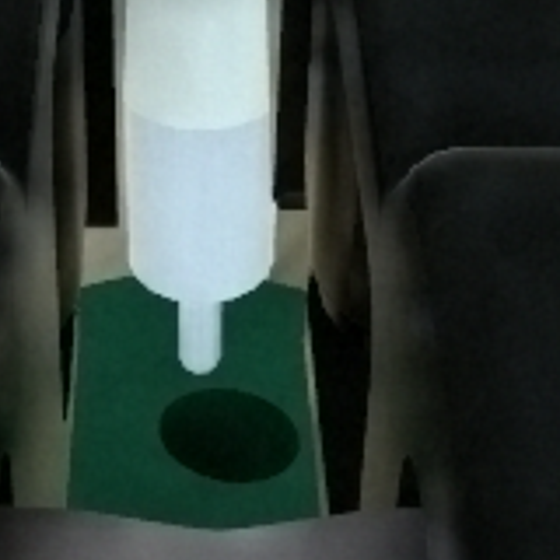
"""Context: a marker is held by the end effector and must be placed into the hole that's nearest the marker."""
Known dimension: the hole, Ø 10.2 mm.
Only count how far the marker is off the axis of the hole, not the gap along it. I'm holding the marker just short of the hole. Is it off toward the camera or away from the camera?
It's off toward the camera.
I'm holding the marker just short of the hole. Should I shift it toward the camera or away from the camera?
I should shift it away from the camera.
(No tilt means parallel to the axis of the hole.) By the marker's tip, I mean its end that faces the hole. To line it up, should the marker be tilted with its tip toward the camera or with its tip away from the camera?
Tilt it 6° with its tip toward the camera.
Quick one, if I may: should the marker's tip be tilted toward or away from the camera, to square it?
Toward
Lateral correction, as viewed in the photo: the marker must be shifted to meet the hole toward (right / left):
Right
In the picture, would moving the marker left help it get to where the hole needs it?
No
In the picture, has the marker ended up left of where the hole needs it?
Yes
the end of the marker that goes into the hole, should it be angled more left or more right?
left
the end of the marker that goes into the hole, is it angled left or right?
right
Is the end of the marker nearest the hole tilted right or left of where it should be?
right
